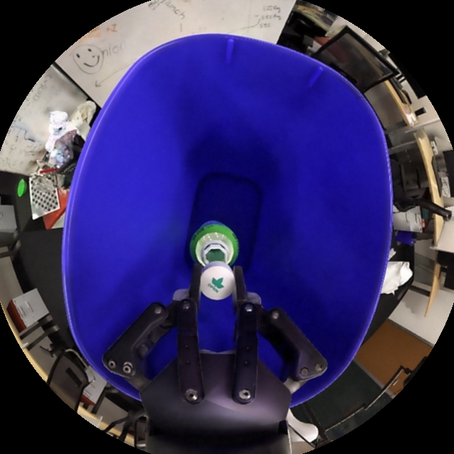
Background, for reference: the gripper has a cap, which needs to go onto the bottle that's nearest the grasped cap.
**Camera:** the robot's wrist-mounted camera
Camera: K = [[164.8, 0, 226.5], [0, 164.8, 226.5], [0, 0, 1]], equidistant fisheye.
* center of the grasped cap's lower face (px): (216, 276)
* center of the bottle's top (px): (215, 258)
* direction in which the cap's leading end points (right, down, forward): [-0.08, 0.02, 1.00]
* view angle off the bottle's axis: 14.5°
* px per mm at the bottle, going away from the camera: 1.0

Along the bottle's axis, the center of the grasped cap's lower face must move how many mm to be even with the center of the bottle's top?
Can't tell exactly when looking along the axis: about 3 to 20 mm. A look from the side would help.
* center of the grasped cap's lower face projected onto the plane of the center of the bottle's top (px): (216, 271)
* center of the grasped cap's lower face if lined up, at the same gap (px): (215, 262)

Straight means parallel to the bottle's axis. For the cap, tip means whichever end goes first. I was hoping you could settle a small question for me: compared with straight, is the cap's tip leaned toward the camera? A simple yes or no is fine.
No

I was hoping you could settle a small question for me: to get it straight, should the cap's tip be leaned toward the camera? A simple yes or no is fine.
Yes

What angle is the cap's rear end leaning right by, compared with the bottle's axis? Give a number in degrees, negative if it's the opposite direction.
-0.2

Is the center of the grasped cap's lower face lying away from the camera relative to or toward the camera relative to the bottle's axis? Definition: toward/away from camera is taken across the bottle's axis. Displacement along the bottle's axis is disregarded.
away

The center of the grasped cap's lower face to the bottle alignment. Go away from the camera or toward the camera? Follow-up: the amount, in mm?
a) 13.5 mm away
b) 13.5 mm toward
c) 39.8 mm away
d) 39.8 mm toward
b
